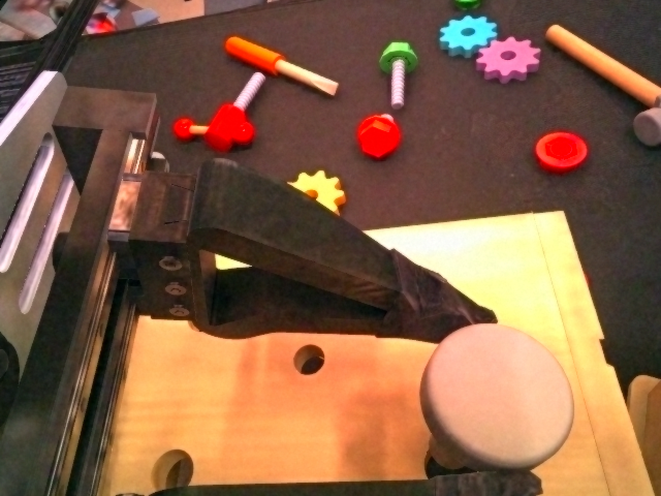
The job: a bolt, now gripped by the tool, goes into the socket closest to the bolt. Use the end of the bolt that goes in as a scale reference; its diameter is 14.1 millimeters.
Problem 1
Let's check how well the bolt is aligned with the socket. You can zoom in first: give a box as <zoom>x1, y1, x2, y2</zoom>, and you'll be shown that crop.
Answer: <zoom>380, 366, 510, 496</zoom>
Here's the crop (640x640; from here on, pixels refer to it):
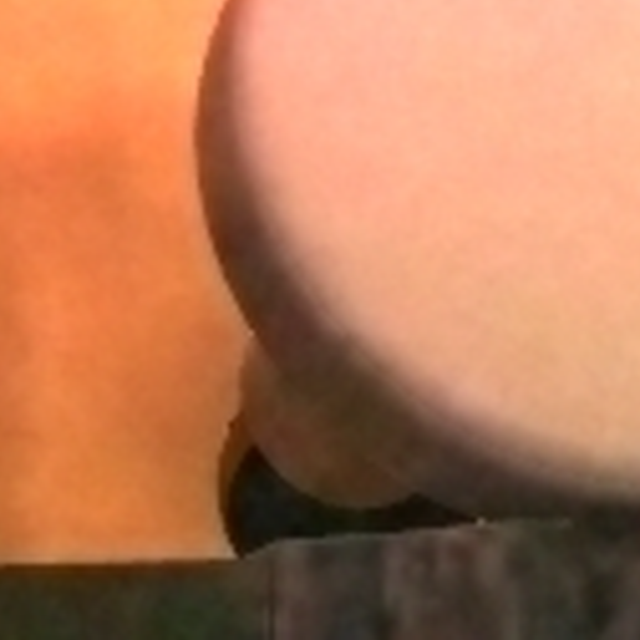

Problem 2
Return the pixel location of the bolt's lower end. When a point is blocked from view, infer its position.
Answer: (345, 396)

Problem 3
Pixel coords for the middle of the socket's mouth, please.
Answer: (346, 493)

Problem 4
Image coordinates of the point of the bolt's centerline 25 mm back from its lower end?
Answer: (437, 290)

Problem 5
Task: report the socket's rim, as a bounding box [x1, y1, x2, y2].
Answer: [217, 361, 478, 634]

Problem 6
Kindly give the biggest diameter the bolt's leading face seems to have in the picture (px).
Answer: 234

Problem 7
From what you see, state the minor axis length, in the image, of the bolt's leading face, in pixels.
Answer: 202

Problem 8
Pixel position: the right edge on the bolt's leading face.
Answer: (451, 396)

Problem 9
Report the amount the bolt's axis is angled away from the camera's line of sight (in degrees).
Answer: 18

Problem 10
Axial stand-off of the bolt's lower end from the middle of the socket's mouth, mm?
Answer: Hard to tell when looking along the axis: roughly 0 to 15 mm. A look from the side would settle it.

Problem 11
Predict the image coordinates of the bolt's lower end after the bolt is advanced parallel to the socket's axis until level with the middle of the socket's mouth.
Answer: (345, 405)

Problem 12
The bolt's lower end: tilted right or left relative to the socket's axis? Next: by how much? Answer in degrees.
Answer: 12° left

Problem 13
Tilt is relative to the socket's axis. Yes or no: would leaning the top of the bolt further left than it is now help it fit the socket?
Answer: yes

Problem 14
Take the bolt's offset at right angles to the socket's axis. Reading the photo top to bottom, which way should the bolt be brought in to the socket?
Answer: Toward the bottom

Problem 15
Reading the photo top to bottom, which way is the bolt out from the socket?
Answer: Toward the top
